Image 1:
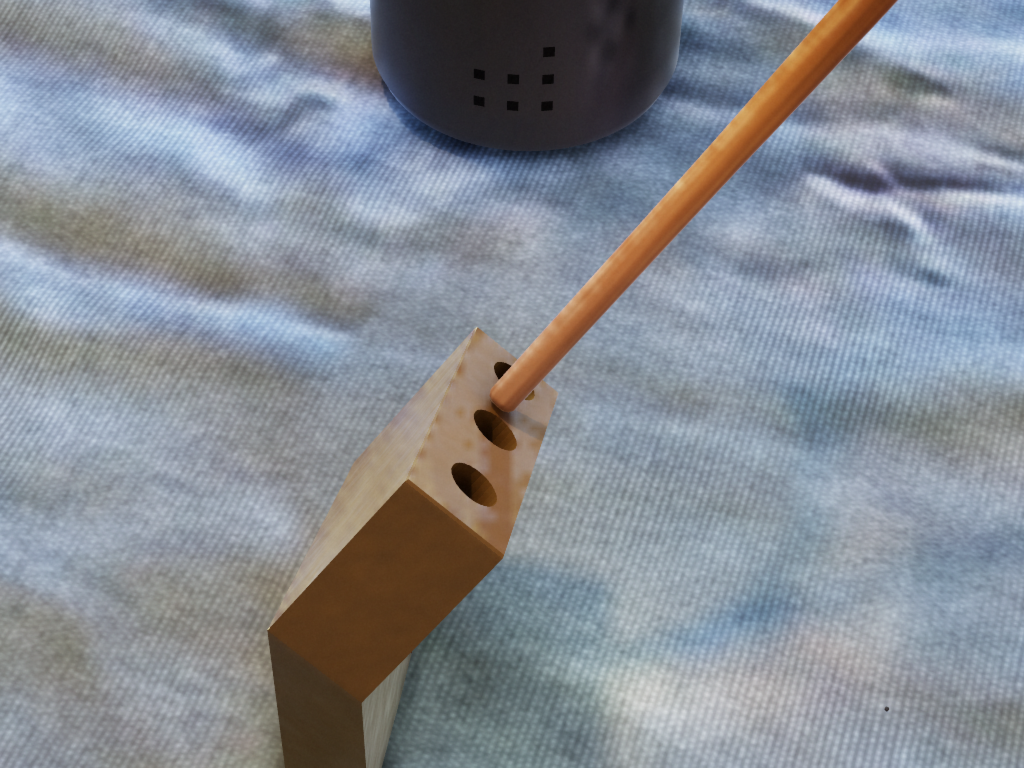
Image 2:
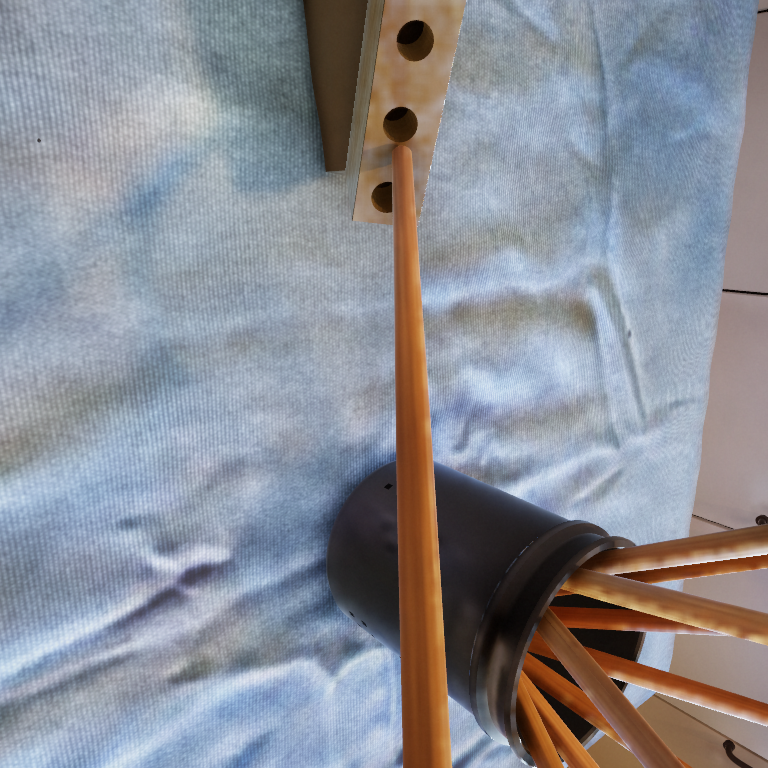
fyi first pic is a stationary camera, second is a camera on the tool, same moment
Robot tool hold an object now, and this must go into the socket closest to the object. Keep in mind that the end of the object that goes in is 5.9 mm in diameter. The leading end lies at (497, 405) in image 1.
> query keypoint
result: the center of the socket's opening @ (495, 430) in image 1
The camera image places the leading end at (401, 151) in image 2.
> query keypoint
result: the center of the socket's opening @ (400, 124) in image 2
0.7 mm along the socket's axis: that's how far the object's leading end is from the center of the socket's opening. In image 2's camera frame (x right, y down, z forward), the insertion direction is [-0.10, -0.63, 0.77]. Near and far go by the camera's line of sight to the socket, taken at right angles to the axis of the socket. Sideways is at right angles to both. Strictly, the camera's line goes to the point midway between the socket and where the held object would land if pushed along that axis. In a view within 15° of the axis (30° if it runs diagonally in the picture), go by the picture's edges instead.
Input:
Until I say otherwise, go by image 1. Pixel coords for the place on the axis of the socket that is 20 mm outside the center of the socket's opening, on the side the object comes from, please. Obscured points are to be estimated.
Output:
(566, 353)
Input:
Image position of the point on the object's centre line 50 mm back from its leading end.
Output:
(686, 198)
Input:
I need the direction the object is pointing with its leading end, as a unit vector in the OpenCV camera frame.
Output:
[-0.67, 0.73, 0.15]
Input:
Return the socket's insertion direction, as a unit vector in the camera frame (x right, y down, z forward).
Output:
[-0.62, 0.67, 0.41]
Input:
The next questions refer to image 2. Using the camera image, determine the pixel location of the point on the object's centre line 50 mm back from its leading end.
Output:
(407, 280)
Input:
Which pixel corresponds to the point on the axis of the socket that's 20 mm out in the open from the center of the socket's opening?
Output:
(409, 151)
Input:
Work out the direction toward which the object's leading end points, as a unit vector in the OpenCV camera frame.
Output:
[-0.01, -0.82, 0.58]
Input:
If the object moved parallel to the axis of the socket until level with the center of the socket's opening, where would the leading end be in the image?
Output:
(401, 150)
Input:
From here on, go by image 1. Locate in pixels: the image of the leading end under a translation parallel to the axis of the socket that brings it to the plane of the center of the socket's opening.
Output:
(495, 407)
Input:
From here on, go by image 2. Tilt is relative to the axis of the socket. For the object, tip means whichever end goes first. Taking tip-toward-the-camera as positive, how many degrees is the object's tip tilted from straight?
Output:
13 degrees
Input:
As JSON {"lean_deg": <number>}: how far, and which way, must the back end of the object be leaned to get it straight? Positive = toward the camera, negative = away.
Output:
{"lean_deg": 13}
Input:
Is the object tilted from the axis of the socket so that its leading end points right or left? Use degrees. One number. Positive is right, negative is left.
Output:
9
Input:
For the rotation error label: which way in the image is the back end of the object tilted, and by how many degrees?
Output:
Left, 9°
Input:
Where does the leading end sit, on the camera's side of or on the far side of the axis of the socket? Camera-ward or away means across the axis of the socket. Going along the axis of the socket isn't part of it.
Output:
far side
